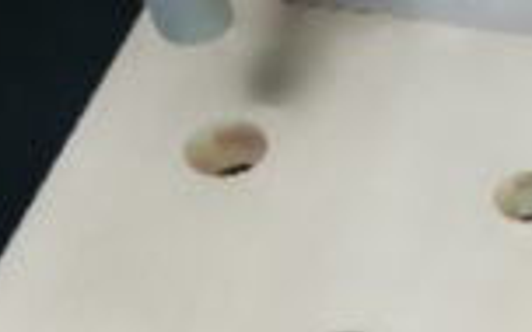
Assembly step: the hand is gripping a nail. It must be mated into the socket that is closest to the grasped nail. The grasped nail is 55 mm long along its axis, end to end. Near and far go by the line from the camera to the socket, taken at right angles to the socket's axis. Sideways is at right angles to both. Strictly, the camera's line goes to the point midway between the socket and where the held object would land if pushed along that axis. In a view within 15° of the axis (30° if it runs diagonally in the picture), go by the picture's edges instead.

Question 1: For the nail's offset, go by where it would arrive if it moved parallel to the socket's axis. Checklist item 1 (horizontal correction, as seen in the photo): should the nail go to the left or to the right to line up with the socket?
Left
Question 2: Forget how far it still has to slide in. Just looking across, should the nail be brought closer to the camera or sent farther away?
closer
